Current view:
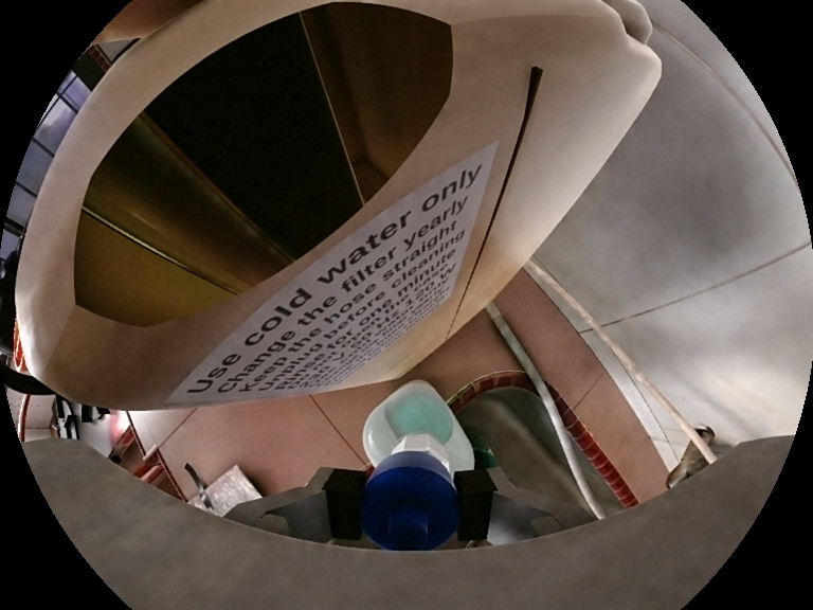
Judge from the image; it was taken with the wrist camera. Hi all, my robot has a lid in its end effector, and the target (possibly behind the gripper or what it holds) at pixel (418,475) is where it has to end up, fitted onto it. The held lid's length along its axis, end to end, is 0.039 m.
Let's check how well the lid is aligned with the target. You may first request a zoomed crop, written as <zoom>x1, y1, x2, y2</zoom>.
<zoom>350, 420, 520, 590</zoom>
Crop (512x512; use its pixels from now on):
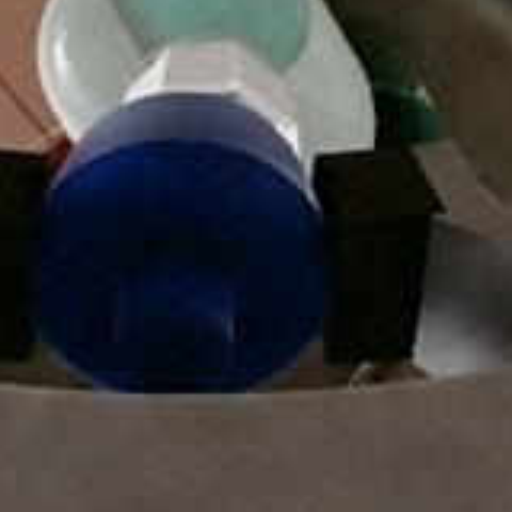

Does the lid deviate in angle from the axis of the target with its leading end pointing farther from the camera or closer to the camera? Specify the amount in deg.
4° farther

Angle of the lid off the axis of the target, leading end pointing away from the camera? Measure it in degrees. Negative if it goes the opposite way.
4

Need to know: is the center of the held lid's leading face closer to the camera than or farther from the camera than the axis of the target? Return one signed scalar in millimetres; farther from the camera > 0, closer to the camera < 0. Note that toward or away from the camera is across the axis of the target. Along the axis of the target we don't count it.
3.8
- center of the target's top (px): (206, 166)
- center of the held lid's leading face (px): (182, 204)
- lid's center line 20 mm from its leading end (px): (177, 269)
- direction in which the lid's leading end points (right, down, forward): [0.04, 0.30, 0.95]
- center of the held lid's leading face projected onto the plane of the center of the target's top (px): (183, 193)
